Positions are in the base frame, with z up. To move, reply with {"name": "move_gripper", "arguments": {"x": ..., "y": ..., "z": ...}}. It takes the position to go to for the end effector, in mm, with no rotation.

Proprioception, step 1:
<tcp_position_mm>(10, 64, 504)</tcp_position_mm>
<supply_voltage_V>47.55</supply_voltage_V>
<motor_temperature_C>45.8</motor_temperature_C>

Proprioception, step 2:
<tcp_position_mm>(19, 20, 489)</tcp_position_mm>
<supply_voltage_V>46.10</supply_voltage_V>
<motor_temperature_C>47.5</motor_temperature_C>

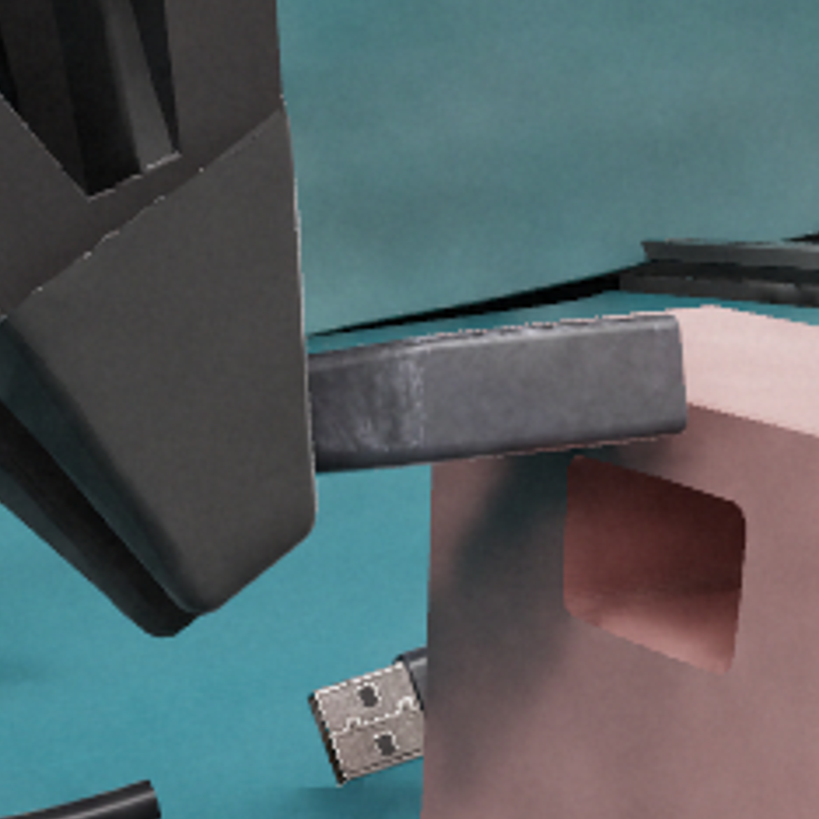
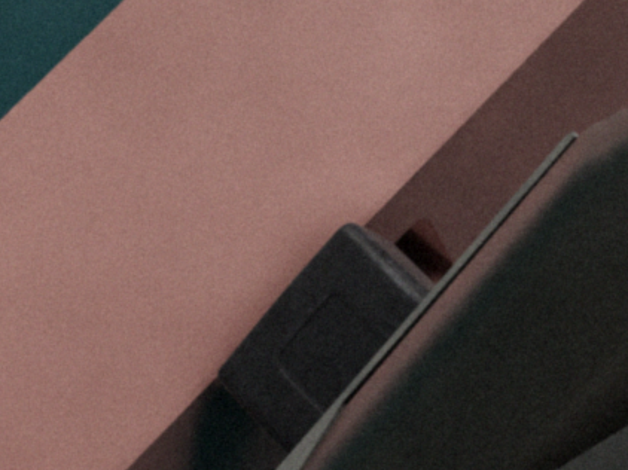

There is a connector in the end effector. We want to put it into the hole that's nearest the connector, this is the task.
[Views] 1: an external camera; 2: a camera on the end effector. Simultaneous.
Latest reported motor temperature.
47.5 C
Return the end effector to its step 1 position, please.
{"name": "move_gripper", "arguments": {"x": 10, "y": 64, "z": 504}}
